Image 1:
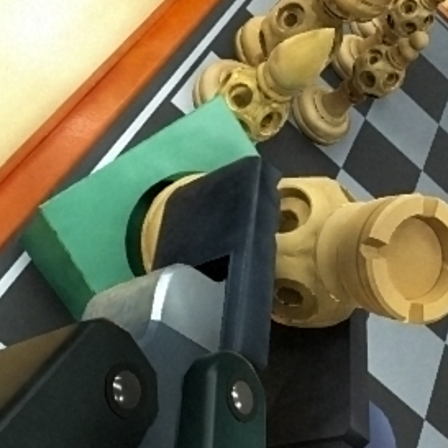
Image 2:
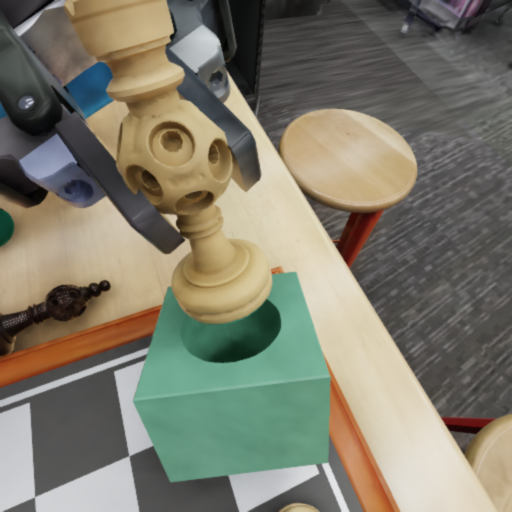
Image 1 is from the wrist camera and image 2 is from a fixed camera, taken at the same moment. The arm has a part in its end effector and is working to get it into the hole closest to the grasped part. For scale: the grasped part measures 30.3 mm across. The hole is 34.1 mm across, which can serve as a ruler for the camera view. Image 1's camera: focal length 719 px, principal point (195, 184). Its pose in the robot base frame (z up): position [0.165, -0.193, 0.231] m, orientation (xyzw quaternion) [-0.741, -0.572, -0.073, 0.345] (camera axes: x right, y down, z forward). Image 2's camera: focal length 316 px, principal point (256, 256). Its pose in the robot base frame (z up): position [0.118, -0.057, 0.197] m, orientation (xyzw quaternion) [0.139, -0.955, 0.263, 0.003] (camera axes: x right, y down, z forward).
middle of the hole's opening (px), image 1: (194, 240)
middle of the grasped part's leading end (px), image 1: (201, 241)
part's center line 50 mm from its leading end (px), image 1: (321, 247)
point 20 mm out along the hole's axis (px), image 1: (211, 242)
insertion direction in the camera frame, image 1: [-0.18, 0.06, 0.98]
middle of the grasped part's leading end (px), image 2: (226, 288)
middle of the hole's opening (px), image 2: (231, 323)
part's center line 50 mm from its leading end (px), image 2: (168, 133)
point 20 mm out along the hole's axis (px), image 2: (222, 274)
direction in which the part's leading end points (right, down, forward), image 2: [0.20, 0.75, 0.64]
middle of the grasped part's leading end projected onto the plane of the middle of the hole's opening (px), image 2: (232, 321)
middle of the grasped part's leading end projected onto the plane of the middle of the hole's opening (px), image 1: (190, 240)
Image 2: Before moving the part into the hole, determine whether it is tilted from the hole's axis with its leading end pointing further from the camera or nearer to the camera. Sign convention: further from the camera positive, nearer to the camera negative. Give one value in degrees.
9
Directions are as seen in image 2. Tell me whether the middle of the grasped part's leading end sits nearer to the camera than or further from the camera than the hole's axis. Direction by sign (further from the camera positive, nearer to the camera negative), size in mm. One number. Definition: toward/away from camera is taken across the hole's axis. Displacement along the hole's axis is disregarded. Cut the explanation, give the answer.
0.6
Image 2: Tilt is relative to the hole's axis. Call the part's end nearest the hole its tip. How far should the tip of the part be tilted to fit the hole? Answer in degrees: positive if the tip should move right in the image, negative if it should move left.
-8°
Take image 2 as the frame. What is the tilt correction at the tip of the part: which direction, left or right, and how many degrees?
Left, 8°
